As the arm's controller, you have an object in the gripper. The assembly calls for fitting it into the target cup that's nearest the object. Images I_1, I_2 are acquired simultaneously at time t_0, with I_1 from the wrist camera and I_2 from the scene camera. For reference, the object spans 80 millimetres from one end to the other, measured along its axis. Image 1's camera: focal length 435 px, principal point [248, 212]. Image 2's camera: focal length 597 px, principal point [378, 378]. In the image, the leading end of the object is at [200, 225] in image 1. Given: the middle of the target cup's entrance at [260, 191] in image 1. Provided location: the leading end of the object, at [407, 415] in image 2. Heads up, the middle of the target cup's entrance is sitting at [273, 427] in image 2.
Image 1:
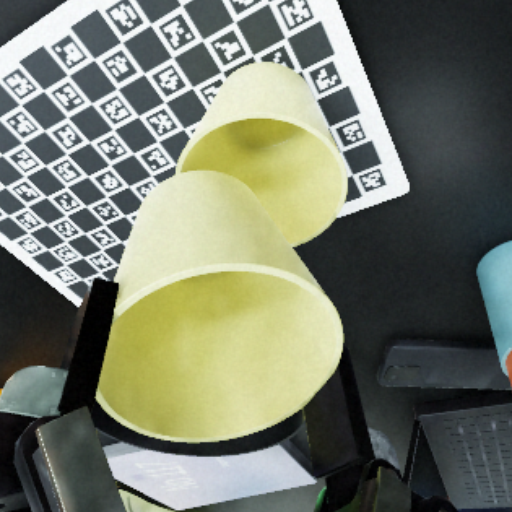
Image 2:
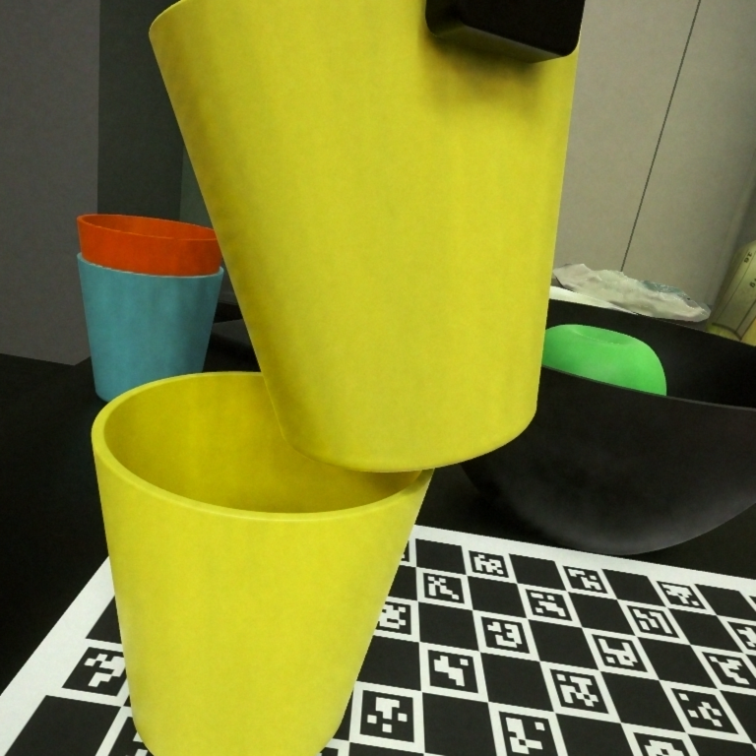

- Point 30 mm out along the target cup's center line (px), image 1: [258, 236]
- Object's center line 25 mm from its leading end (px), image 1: [205, 257]
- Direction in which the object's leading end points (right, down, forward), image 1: [-0.17, -0.51, 0.84]
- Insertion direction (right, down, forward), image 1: [0.05, -0.65, 0.76]
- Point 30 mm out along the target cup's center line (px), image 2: [288, 303]
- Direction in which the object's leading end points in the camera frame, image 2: [0.11, 0.94, 0.33]
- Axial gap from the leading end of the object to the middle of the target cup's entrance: 9 mm
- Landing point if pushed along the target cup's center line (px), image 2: [400, 449]
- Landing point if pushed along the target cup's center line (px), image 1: [203, 212]
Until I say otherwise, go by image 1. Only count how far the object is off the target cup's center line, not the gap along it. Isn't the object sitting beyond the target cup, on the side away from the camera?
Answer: Yes
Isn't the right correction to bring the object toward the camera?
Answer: Yes
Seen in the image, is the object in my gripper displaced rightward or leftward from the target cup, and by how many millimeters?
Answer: Leftward, 25 mm
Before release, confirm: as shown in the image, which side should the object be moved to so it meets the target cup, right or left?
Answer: Right
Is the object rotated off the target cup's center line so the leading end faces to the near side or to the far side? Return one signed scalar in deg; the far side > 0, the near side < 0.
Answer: 11
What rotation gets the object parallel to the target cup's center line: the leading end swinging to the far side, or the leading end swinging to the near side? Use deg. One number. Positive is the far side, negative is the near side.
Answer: -11
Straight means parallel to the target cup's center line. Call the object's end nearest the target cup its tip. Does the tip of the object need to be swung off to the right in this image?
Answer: Yes.
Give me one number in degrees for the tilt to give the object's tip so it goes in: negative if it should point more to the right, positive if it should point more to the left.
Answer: -12°
